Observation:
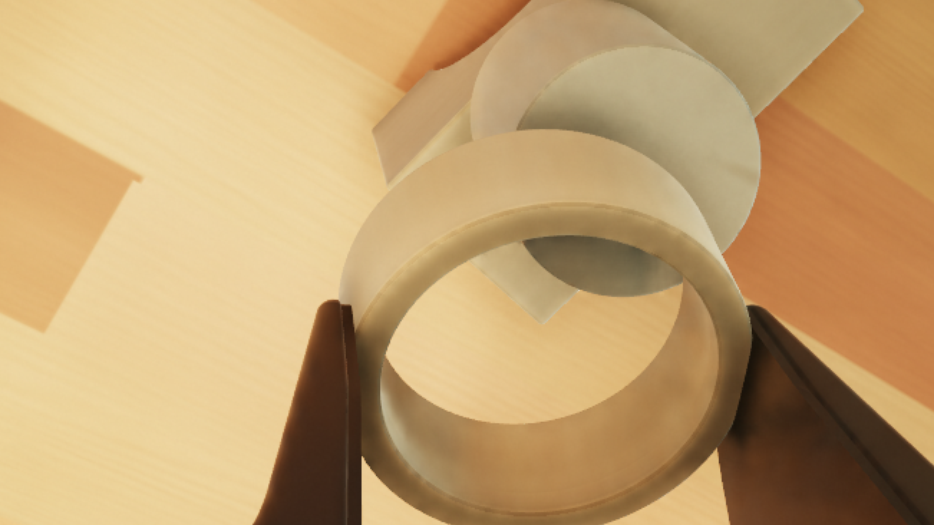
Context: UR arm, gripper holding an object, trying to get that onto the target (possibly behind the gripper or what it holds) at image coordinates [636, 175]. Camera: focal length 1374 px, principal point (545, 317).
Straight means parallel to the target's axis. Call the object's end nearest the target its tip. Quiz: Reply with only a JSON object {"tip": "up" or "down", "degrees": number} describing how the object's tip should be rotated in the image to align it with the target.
{"tip": "down", "degrees": 11.1}
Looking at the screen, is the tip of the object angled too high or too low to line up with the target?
Too high
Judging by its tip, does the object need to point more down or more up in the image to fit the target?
down
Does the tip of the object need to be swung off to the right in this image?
No.
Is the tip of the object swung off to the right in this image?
Yes.
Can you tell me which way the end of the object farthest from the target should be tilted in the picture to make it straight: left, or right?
Right
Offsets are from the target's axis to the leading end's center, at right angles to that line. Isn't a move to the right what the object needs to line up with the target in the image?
Yes
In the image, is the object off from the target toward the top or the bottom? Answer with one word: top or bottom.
bottom
